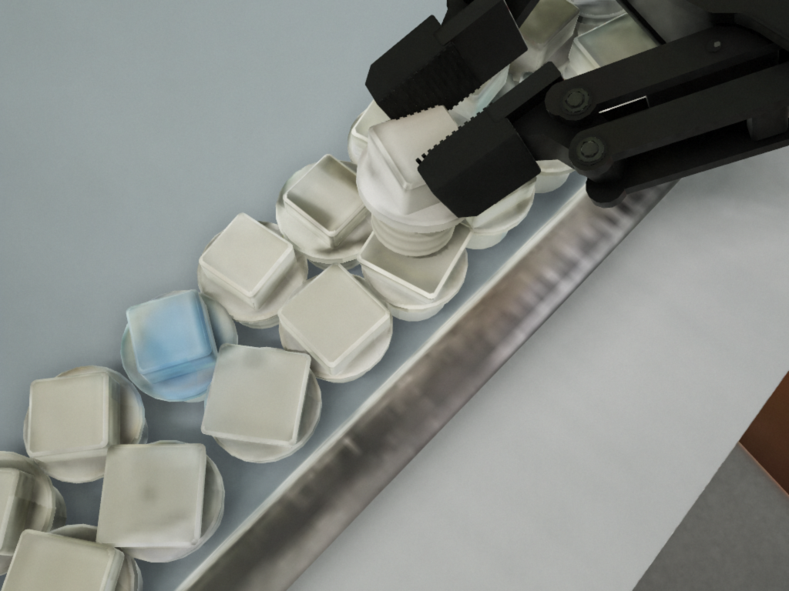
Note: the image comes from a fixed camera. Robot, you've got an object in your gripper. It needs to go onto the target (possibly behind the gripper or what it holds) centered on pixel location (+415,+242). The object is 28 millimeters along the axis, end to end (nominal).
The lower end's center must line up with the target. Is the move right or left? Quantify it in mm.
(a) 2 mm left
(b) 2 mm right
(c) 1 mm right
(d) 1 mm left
c

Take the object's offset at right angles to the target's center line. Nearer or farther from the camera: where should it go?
nearer

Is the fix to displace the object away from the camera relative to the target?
No

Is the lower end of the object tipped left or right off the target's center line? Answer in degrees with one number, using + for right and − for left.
-4

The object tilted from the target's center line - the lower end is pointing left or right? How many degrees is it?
Left, 4°

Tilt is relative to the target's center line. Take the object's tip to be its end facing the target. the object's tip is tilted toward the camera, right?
yes
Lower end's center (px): (412, 223)
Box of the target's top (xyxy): [353, 189, 476, 299]
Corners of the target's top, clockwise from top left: (398, 189), (476, 227), (433, 299), (353, 258)
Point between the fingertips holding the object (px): (401, 157)
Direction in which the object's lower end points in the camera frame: [-0.07, 0.49, 0.87]
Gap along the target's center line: 2 mm
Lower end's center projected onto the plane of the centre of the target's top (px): (412, 227)
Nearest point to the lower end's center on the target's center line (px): (415, 239)
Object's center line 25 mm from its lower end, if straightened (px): (415, 165)
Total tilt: 8°
